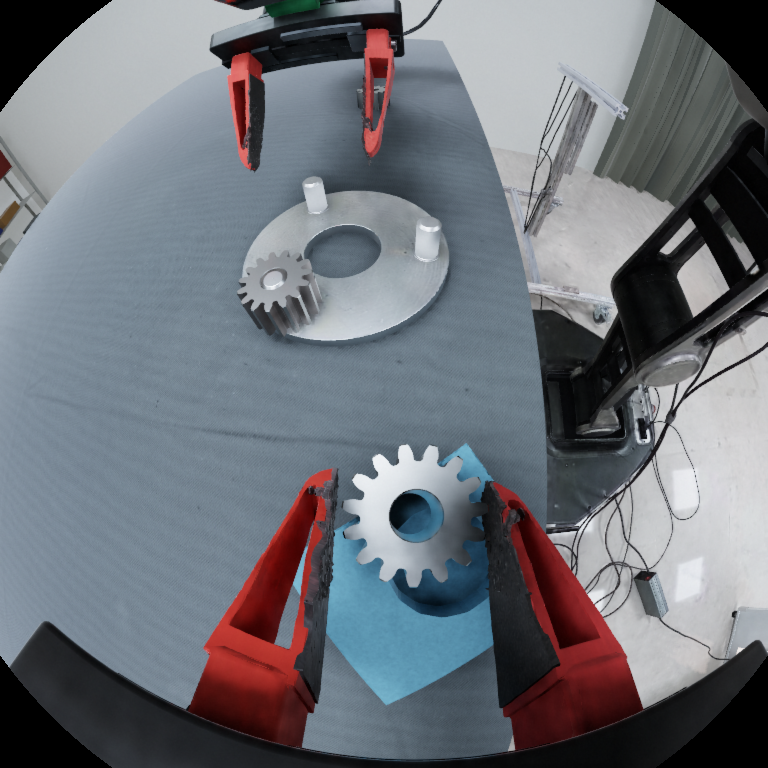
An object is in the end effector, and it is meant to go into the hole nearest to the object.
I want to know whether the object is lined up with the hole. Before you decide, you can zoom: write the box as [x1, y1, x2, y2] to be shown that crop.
[260, 350, 610, 700]
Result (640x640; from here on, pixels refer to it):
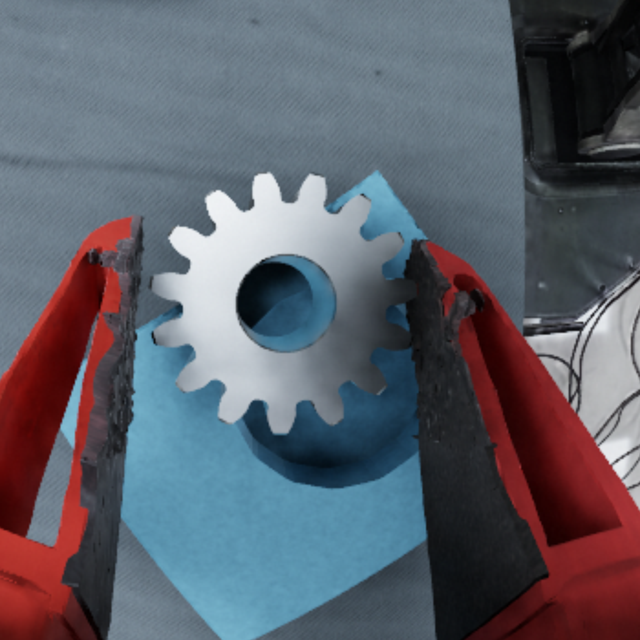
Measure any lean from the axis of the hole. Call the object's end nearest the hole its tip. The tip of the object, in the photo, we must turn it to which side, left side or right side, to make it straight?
right
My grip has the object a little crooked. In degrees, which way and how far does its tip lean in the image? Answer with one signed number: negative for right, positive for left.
1.5°
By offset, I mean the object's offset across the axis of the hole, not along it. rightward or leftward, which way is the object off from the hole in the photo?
leftward
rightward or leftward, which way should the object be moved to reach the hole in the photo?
rightward
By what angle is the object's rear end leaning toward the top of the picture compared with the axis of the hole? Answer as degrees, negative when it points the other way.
-0.4
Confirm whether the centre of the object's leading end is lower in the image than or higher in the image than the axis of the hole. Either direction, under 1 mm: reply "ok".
Higher
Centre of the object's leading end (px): (274, 299)
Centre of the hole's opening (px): (341, 388)
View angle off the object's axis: 4.4°
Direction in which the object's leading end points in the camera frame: [0.01, 0.37, 0.93]
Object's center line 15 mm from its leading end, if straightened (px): (278, 300)
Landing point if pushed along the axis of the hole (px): (273, 299)
